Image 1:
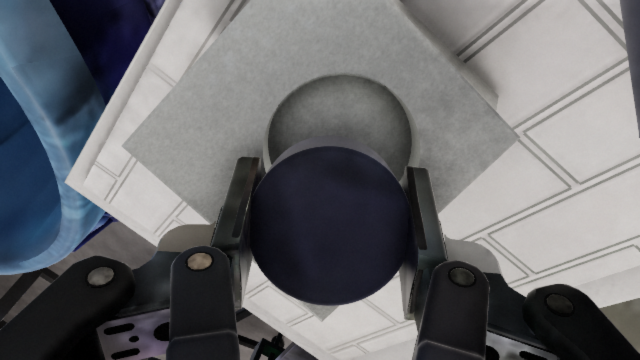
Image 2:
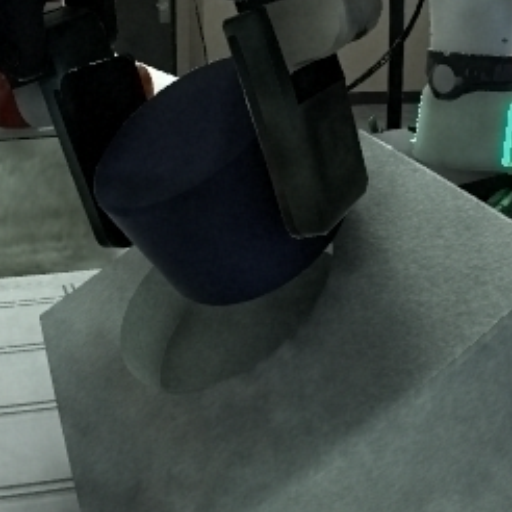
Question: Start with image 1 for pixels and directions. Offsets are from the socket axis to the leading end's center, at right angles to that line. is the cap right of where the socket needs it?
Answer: no
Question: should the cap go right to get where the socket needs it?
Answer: yes
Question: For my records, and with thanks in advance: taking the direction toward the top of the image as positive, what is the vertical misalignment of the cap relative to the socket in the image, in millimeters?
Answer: -15.5 mm
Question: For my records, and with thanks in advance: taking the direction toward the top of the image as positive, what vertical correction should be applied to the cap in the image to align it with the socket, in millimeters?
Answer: +15.5 mm
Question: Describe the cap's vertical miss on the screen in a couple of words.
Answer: Too far down
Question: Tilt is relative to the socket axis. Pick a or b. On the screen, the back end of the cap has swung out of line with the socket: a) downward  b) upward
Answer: b
